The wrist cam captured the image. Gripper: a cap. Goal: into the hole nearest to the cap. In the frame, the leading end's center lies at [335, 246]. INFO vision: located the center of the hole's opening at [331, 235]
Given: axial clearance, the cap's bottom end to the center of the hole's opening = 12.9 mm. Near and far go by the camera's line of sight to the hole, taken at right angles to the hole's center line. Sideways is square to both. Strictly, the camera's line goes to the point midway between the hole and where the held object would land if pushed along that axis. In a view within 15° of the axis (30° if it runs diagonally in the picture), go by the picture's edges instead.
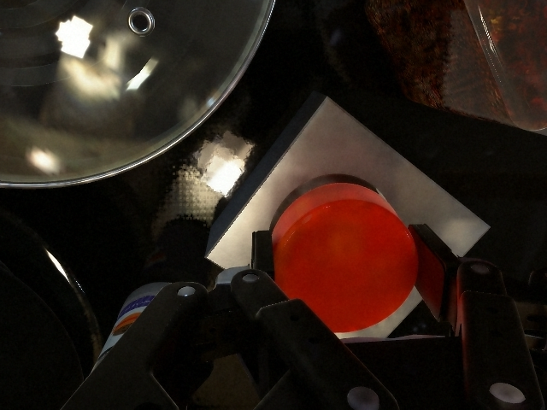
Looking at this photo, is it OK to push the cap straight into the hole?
Not yet. Move the cap 1 mm farther from the camera. Then push it straight in.
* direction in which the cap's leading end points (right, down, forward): [-0.03, -0.32, 0.95]
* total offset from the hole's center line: 1 mm
